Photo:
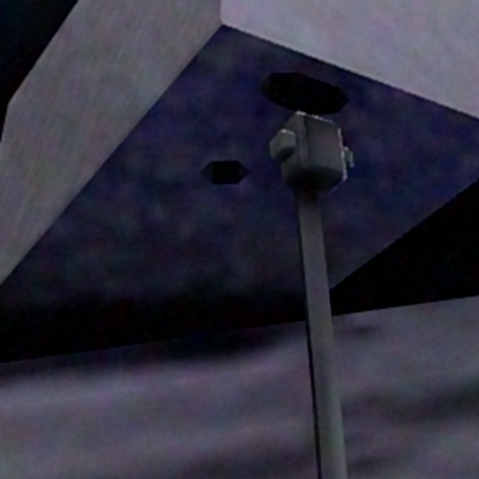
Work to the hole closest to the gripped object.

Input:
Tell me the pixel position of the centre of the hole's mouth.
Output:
(303, 94)
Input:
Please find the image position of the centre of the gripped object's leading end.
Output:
(308, 124)
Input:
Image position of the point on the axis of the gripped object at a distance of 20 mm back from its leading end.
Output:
(316, 256)
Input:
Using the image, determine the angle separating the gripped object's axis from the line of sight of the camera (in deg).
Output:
51°
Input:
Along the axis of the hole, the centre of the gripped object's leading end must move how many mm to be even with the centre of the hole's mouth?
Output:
5.9 mm
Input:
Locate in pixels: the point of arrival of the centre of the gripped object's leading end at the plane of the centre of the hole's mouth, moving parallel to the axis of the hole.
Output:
(307, 88)
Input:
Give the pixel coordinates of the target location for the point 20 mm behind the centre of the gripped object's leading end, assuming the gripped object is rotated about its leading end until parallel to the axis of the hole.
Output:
(312, 261)
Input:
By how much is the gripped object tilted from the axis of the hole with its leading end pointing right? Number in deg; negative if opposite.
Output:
-1
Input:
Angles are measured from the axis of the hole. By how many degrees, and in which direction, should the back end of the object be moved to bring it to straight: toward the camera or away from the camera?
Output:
4°, away from the camera
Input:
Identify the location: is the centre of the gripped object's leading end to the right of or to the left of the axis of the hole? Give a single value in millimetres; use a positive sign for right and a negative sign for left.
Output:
0.6
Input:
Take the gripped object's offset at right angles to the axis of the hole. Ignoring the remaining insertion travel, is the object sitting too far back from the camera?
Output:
No.
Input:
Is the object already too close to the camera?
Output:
Yes
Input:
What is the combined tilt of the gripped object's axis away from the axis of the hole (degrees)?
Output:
4°
